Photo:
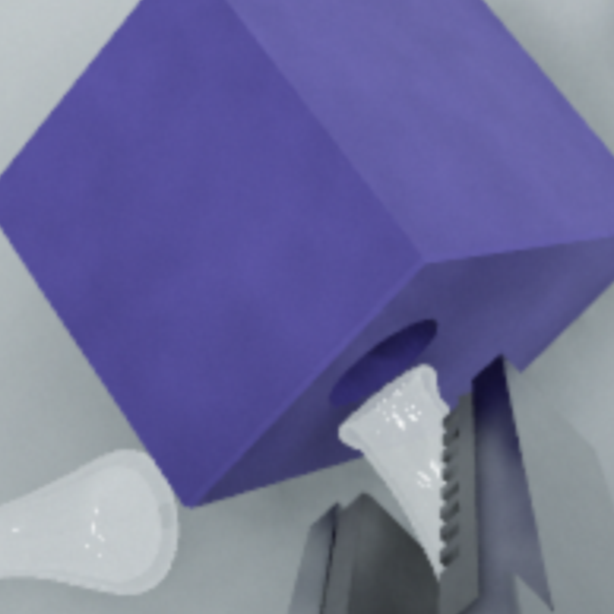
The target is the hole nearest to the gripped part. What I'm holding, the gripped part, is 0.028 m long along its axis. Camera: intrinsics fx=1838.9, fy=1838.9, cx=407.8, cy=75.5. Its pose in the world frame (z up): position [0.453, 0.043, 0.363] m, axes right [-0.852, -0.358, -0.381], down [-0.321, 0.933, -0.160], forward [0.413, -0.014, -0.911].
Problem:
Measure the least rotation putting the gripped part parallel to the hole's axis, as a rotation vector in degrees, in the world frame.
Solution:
[3, 6, 2]
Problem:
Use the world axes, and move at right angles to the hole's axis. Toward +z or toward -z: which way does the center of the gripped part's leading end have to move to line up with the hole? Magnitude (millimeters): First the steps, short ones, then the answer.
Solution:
Move to the right ≈ 1.8 mm, along [-0.45, -0.84, -0.31]
Move away from the viewer ≈ -3.4 mm, along [0.15, 0.27, -0.95]
z: 1.8 × -0.31 + -3.4 × -0.95 = 2.7 mm
Final answer: 2.7 mm +z
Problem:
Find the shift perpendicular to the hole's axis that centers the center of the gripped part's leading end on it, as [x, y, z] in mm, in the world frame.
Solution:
[-1.3, -2.5, 2.7]
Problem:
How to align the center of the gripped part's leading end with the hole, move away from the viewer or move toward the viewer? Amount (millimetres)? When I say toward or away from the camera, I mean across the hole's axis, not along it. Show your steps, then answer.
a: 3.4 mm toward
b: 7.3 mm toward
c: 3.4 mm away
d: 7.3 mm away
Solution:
Leading end at [381, 396], hole at [383, 363]
Gap along the axis ≈ 1.4 mm
Pushed straight in, it lands at [372, 383]
Its miss has a component of 9.9 px away from the viewer
Scale that way ≈ 2.92 px/mm
Offset = 9.9 / 2.92 = 3.4 mm
Final answer: a
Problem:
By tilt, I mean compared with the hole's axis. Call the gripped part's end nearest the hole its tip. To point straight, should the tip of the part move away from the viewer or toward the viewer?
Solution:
away
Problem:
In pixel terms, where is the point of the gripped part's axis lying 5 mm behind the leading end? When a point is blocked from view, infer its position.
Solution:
[414, 441]
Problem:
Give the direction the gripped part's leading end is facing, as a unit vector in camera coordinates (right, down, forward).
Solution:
[-0.60, -0.76, 0.26]
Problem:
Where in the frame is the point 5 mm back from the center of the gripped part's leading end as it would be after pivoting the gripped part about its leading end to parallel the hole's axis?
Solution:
[413, 440]
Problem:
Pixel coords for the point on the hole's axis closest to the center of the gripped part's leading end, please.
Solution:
[392, 375]
